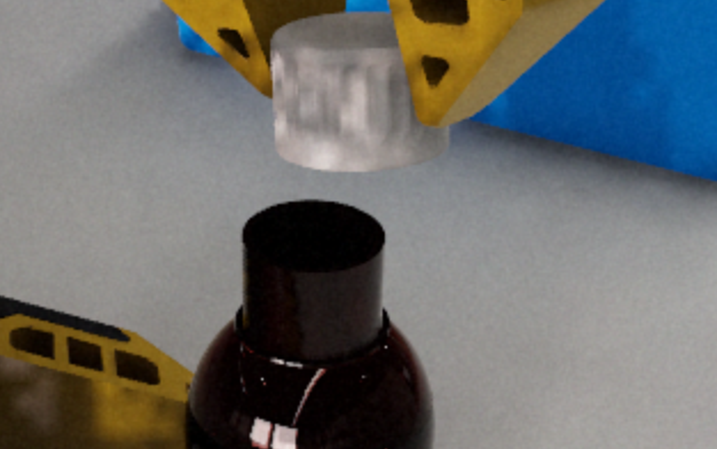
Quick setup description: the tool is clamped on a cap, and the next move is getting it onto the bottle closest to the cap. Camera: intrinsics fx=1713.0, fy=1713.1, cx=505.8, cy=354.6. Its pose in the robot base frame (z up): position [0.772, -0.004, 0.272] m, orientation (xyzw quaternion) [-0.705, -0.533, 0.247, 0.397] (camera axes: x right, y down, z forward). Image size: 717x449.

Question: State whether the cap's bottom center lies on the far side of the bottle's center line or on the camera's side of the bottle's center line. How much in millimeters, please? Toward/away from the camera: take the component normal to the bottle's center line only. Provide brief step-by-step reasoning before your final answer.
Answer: Bottom at (363, 144), bottle at (314, 235)
Gap along the axis ≈ 20.0 mm
Pushed straight on, it lands at (359, 245)
Its miss has a component of 8.7 px towards the camera
Scale that way ≈ 2.86 px/mm
Offset = 8.7 / 2.86 = 3.0 mm
Answer: camera's side, 3.0 mm

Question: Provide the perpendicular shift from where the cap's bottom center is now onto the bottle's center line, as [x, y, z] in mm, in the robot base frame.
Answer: [-4.9, -7.2, 0.0]

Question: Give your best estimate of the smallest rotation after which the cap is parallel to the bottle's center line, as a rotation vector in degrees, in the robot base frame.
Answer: [-1, 11, 0]

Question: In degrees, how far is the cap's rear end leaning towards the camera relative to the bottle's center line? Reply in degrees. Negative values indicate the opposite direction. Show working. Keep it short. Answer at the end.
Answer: Bottom at (363, 144)
20 mm back along its center line: (358, 29)
If it were straight, that would be at (366, 36)
The difference has a component of 8.9 px away from the camera
At about 2.48 px/mm, that's 8.9 / 2.48 = 3.6 mm
Its rear end leans asin(3.6 / 20) = 10° that way, so its bottom points towards the camera
Answer: -10

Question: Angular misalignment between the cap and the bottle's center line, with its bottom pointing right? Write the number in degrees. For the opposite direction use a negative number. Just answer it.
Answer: 4

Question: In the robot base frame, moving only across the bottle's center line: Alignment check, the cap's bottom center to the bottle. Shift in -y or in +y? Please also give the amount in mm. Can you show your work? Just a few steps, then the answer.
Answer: Move right ≈ -8.2 mm, along [0.24, 0.97, 0.00]
Move away from the camera ≈ 3.0 mm, along [-0.97, 0.24, 0.00]
y: -8.2 × 0.97 + 3.0 × 0.24 = -7.2 mm
Answer: -y, 7.2 mm
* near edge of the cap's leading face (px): (362, 172)
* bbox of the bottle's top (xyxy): [242, 200, 385, 272]
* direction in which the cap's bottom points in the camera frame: [0.01, 0.91, 0.41]
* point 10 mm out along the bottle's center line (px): (314, 186)
